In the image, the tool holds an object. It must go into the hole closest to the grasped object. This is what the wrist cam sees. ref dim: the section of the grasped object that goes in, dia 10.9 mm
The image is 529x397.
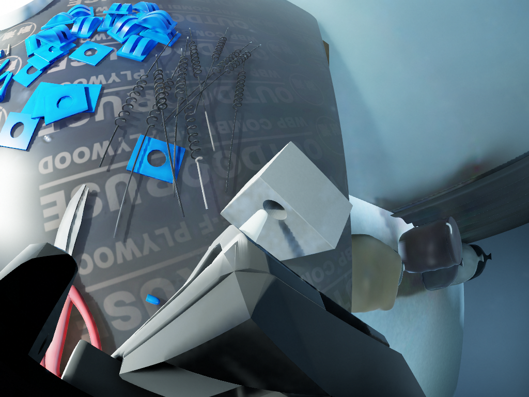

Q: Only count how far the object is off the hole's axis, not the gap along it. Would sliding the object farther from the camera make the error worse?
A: No
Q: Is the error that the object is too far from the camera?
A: No
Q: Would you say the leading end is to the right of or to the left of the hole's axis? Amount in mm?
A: 4.3 mm left
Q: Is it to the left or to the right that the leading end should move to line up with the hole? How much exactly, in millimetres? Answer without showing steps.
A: 4.3 mm right
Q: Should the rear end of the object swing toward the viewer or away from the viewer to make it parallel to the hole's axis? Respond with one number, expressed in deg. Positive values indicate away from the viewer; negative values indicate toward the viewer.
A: 0
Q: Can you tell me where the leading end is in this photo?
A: [264, 211]
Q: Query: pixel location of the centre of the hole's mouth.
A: [274, 210]
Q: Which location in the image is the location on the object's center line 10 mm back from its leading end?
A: [254, 224]
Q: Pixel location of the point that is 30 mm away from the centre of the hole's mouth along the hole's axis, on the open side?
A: [246, 248]
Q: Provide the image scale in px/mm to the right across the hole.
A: 1.7
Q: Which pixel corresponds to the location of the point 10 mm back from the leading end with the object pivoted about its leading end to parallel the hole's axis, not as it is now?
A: [254, 224]
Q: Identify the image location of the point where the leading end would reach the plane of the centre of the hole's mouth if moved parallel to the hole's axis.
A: [270, 202]
